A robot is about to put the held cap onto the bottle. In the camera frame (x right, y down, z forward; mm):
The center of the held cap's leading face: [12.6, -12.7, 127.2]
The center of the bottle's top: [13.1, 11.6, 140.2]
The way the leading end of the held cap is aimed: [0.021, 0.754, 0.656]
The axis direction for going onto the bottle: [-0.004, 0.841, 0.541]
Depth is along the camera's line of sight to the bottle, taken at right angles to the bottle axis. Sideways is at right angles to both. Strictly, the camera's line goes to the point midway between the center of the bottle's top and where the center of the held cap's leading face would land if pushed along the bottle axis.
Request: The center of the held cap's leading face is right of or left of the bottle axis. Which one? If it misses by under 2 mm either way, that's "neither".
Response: neither
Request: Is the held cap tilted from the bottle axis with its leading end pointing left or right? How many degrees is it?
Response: 0°
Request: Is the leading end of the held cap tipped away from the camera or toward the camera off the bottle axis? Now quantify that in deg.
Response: 8° away
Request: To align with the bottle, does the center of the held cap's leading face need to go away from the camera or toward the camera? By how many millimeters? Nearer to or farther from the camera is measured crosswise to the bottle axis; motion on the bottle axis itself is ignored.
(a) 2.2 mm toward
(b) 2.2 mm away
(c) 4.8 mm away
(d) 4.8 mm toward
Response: a
